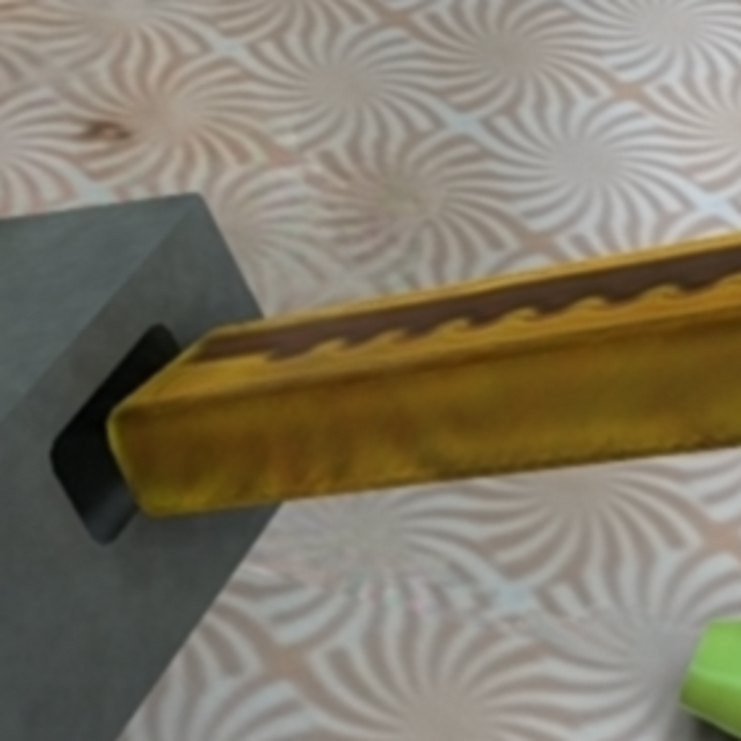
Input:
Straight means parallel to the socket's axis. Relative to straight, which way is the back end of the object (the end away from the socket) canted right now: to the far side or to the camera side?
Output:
Camera side

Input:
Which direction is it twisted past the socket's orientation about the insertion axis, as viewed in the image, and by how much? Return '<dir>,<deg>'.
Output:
clockwise,10

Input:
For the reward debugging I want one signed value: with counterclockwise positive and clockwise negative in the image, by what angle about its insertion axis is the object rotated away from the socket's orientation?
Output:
-10°

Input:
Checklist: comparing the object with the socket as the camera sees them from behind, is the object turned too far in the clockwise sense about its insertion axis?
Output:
Yes

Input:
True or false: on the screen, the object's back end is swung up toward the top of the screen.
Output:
True

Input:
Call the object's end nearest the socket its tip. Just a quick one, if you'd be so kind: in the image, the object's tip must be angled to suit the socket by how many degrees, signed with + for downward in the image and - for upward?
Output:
-4°

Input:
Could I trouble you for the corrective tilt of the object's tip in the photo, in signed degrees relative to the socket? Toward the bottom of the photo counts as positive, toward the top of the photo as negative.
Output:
-4°

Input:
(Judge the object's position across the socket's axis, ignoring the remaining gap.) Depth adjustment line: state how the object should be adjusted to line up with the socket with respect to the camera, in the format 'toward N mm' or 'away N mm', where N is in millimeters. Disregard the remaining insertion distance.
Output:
toward 3 mm

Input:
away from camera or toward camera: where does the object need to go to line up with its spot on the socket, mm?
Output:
toward camera, 3 mm

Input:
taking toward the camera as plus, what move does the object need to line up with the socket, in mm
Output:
+3 mm
